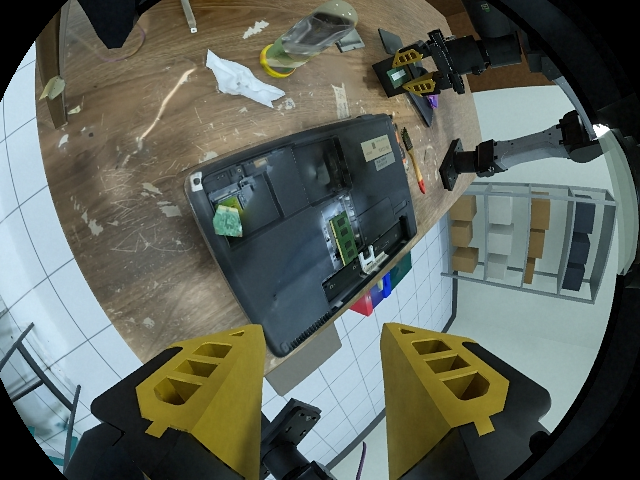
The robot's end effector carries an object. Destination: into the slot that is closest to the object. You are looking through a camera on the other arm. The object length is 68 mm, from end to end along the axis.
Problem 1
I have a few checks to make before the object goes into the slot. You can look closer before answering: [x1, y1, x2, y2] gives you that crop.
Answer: [330, 10, 430, 110]
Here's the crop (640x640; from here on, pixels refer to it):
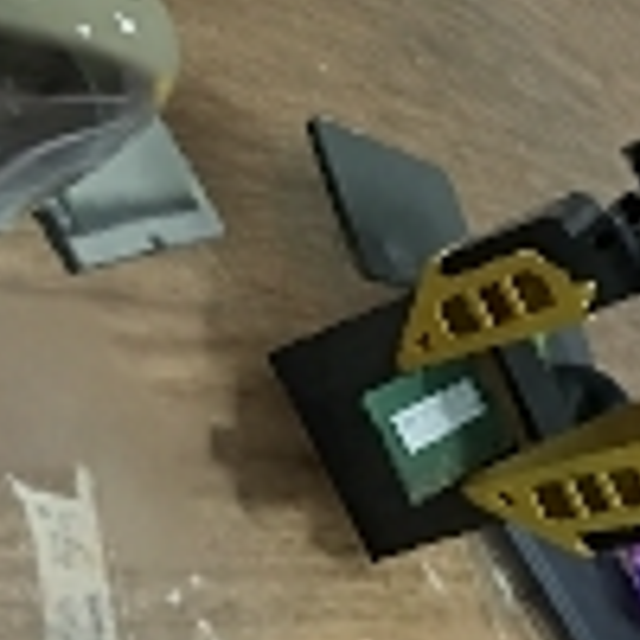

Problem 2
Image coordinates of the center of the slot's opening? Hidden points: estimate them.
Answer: (499, 394)

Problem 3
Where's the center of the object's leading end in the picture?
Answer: (491, 396)

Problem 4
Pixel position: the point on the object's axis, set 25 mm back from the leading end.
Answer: (456, 414)

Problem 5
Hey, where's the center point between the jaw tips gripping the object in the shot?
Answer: (435, 424)

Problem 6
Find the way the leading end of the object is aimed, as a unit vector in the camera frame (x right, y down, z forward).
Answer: [0.62, -0.69, 0.37]

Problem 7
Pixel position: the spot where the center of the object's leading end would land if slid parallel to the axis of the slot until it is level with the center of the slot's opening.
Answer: (493, 394)

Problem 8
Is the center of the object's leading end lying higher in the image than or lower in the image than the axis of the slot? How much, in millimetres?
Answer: 0.8 mm lower

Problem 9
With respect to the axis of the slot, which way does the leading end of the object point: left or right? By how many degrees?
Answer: 1° right

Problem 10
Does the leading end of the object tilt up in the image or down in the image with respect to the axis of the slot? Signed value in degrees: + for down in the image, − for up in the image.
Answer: -2
